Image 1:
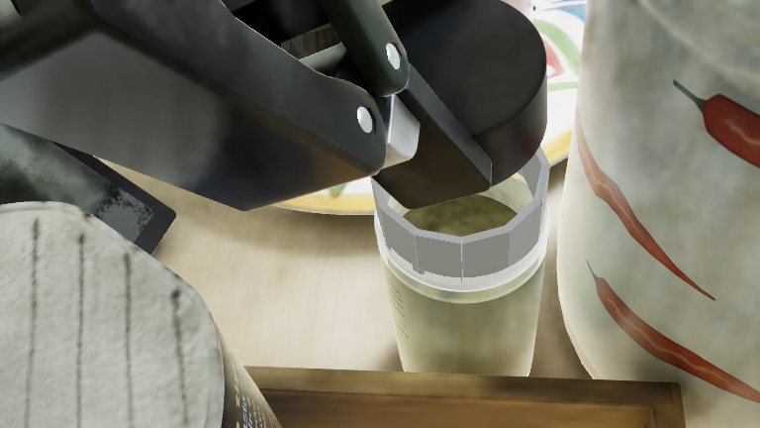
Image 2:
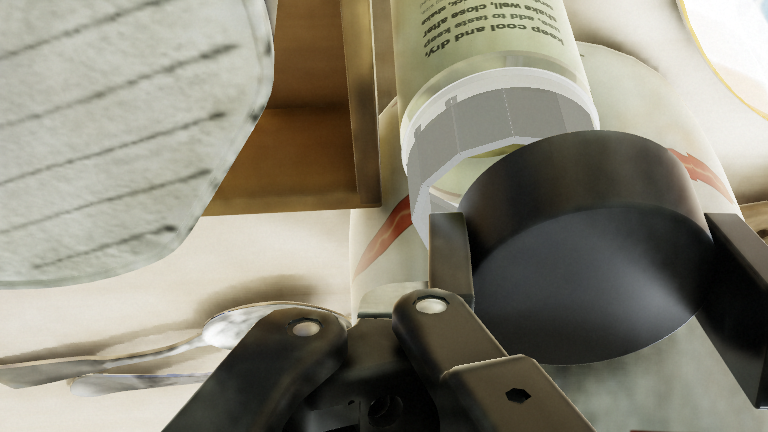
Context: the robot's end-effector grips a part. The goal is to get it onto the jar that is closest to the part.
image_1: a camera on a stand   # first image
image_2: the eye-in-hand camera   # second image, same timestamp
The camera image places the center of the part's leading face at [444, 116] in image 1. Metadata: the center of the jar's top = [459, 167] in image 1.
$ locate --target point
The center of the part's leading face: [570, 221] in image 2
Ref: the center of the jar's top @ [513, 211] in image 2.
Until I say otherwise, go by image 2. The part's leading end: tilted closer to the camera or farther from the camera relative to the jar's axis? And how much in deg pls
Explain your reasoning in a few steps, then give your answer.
Leading end at [570, 221]
20 mm back along its center line: [589, 295]
If it were straight, that would be at [589, 298]
The difference has a component of 3.0 px closer to the camera
At about 2.95 px/mm, that's 3.0 / 2.95 = 1.0 mm
Its rear end leans asin(1.0 / 20) = 3° that way, so its leading end points farther from the camera
Answer: Farther, 3 deg
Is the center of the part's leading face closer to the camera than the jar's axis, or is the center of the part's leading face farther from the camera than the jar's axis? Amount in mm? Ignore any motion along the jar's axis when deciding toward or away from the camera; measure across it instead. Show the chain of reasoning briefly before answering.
Image 2: leading end at [570, 221], jar at [513, 211]
Image 1: leading end at [444, 116], jar at [459, 167]
Let g be the gap along the axis, d the offset away from image 2's camera, and s the offset to the right in image 2
s ≈ 11.3 mm
In image 2 it looks 4.2 mm out along the axis: 0.75 g + 0.66 d - 0.03 s = 4.2
In image 1 it looks -2.9 mm across the axis (right is positive): 0.99 d - 0.17 s = -2.9
Solving: g = 6.9 mm, d = -1.0 mm
Answer: Closer, 1.0 mm
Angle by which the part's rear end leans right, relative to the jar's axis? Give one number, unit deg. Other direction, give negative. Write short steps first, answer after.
Leading end at [570, 221]
20 mm back along its center line: [589, 295]
If it were straight, that would be at [589, 298]
The difference has a component of 0.3 px left
At about 5.33 px/mm, that's 0.3 / 5.33 = 0.1 mm
Its rear end leans asin(0.1 / 20) = 0° that way
Answer: 0
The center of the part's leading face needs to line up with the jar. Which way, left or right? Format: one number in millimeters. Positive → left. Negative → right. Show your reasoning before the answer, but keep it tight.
Leading end at [570, 221], jar at [513, 211]
Gap along the axis ≈ 6.9 mm
Pushed straight on, it lands at [564, 197]
Its miss has a component of 53.1 px right
Scale that way ≈ 4.7 px/mm
Offset = 53.1 / 4.7 = 11.3 mm
Answer: 11.3
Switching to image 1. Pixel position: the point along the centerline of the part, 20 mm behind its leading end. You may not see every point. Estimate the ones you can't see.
[436, 58]
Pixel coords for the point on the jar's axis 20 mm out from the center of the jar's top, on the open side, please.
[456, 112]
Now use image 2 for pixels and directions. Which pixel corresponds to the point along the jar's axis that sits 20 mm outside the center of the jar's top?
[527, 284]
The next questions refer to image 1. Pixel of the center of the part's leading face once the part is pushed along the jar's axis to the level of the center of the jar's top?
[445, 134]
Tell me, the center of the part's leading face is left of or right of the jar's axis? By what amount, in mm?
Left, 2.8 mm
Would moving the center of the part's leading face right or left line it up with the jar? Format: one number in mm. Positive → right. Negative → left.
2.8
